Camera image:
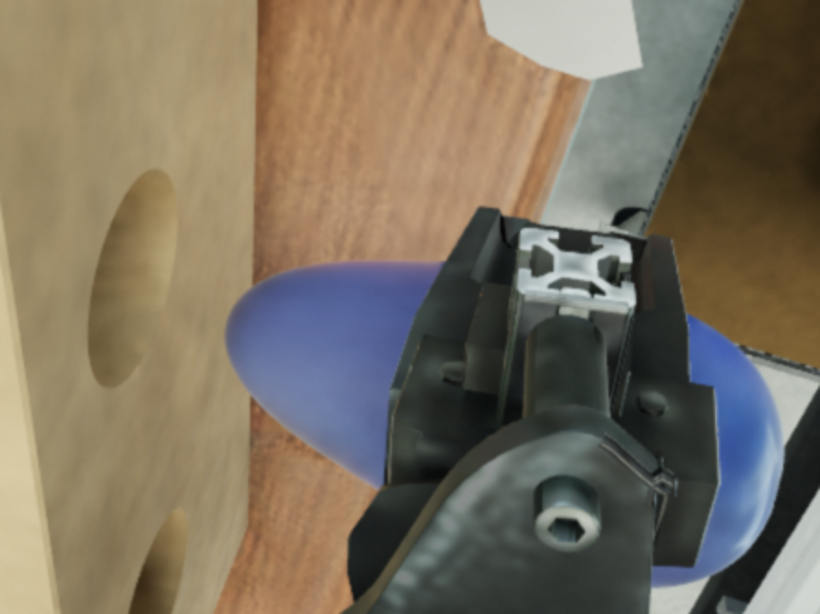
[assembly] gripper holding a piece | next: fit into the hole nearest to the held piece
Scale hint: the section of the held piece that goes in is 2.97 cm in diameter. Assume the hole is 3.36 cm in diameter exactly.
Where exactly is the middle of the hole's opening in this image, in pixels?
x=136, y=278
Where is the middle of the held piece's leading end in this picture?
x=232, y=319
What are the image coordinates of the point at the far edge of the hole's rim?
x=169, y=285
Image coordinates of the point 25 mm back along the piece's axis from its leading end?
x=382, y=365
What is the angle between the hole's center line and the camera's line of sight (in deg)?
72
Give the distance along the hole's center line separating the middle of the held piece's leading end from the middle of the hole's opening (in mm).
14.9
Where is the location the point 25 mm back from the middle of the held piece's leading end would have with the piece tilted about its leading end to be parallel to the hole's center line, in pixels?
x=394, y=352
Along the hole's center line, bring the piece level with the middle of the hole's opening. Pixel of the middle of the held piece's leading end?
x=137, y=299
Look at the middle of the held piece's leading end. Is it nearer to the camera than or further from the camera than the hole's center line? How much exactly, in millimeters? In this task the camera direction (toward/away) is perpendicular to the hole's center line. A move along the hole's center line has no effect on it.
2.6 mm further
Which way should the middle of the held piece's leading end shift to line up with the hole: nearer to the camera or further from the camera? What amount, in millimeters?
2.6 mm nearer
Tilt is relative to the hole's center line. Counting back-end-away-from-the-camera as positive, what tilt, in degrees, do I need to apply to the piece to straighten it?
14 degrees
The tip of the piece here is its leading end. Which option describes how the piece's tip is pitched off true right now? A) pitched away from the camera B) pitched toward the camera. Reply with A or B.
A
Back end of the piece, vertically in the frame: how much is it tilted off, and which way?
5°, down
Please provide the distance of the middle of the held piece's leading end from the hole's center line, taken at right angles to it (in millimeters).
4.1
